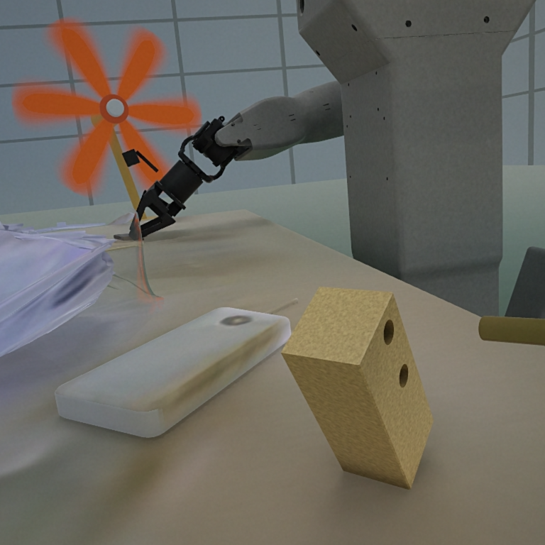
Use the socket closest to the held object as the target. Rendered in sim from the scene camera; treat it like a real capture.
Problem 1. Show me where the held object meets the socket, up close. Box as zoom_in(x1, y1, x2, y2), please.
zoom_in(265, 190, 545, 470)
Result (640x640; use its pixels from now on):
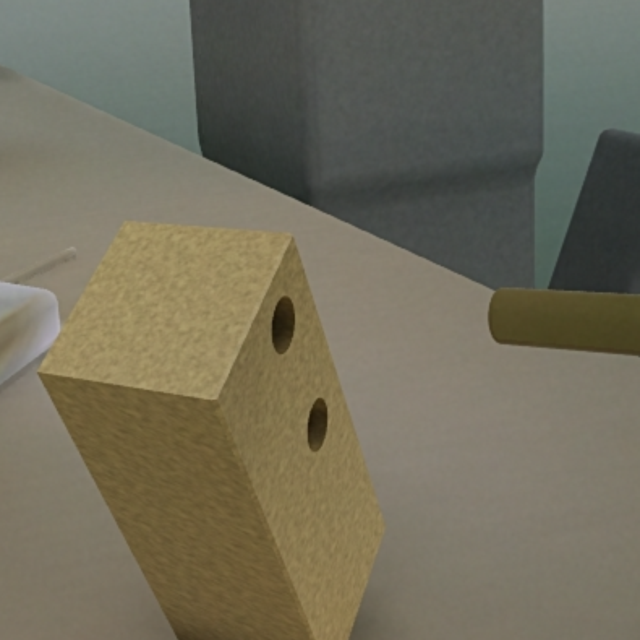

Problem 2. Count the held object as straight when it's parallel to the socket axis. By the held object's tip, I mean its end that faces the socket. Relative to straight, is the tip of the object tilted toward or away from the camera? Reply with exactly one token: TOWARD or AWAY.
AWAY

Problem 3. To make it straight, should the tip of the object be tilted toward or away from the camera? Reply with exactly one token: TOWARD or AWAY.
TOWARD

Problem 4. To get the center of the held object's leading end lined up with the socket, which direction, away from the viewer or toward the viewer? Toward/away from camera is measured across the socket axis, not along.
away

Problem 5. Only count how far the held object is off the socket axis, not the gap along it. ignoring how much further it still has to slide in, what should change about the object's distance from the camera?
make it farther

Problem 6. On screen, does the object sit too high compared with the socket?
Yes

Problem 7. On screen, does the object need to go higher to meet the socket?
No

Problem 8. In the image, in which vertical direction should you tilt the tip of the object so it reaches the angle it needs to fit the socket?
Up

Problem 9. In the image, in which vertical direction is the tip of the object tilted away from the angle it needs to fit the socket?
Down
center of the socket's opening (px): (283, 325)
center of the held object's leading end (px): (499, 315)
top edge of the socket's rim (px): (286, 295)
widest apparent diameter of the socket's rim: 59 px
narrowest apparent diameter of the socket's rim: 23 px
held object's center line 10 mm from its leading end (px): (582, 321)
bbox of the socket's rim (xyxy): [271, 295, 294, 354]
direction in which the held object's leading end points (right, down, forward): [-0.70, 0.01, 0.71]
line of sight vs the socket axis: 68°
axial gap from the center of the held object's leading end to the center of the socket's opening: 30 mm
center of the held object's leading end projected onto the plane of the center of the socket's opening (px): (274, 292)
